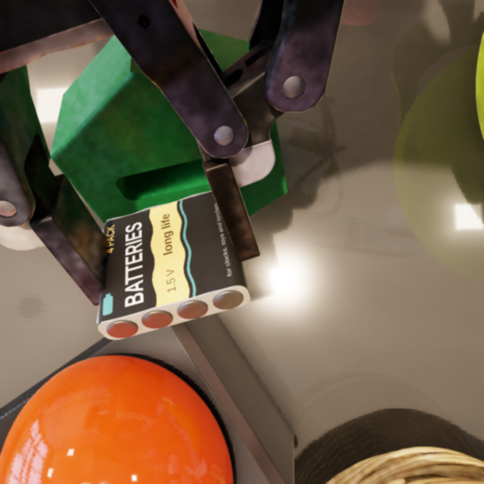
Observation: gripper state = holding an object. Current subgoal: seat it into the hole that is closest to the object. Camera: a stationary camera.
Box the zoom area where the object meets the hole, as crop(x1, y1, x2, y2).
crop(60, 110, 340, 390)
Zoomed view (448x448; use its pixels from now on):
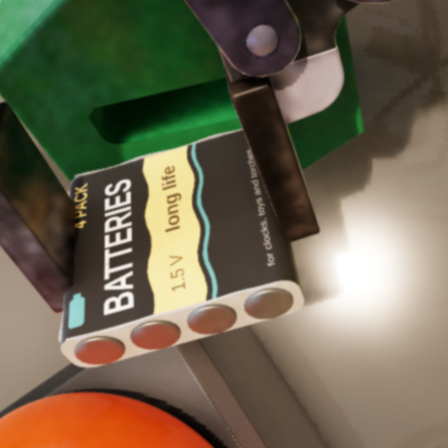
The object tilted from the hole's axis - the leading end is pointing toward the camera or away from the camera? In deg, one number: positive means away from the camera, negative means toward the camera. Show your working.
Leading end at (170, 165)
30 mm back along its center line: (178, 272)
If it were straight, that would be at (171, 283)
The difference has a component of 9.3 px toward the camera
At about 2.55 px/mm, that's 9.3 / 2.55 = 3.6 mm
Its rear end leans asin(3.6 / 30) = 7° that way, so its leading end points away from the camera
Answer: 7
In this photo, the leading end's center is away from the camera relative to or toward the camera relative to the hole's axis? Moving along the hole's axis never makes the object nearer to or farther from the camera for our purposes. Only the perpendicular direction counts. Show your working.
Leading end at (170, 165), hole at (191, 107)
Gap along the axis ≈ 14.0 mm
Pushed straight in, it lands at (169, 119)
Its miss has a component of 11.7 px away from the camera
Scale that way ≈ 2.98 px/mm
Offset = 11.7 / 2.98 = 3.9 mm
Answer: away
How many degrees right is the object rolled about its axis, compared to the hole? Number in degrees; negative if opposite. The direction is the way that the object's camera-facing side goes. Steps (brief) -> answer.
Across its leading end, its midline runs from (75, 192) to (266, 137)
Matched to the hole, that would run from (75, 193) to (266, 137)
So it's rolled about 0°
Answer: 0
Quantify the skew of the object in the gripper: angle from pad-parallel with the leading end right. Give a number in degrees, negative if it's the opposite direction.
0
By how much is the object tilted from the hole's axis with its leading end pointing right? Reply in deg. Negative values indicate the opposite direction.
-3
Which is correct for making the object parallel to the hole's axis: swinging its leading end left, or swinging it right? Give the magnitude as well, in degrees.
3° right
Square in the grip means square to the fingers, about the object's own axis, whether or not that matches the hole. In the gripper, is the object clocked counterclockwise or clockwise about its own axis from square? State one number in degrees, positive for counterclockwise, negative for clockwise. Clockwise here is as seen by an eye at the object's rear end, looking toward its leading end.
0
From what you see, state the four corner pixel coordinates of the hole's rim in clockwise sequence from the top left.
(83, 110), (284, 63), (295, 104), (108, 147)
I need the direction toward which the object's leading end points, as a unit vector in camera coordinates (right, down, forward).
[-0.18, -0.74, 0.65]
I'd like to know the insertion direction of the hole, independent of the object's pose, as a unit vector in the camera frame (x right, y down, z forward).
[-0.11, -0.81, 0.57]
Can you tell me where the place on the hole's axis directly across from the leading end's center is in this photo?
(193, 153)
